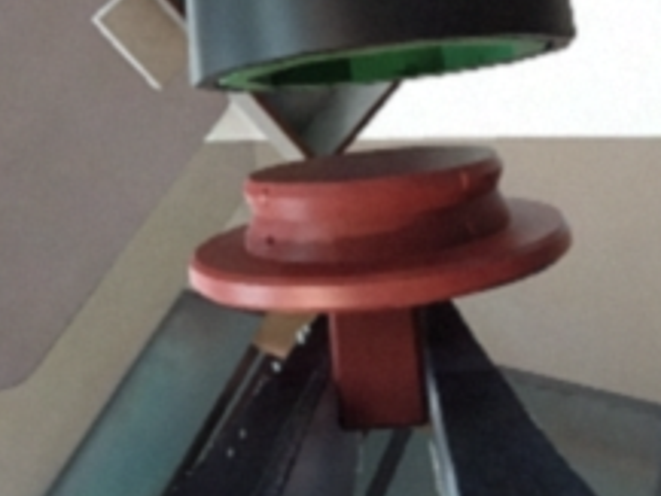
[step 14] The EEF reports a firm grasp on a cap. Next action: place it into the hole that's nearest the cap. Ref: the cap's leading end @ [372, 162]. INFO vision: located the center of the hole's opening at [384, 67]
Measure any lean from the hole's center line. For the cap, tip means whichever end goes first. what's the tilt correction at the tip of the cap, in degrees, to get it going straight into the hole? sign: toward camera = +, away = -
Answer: -6°
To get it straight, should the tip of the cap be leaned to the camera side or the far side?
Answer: Lean it 6° to the far side.
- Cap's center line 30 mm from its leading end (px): [392, 366]
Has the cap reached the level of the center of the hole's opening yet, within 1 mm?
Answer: No
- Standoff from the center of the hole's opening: 14 mm
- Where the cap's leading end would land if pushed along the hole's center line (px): [362, 70]
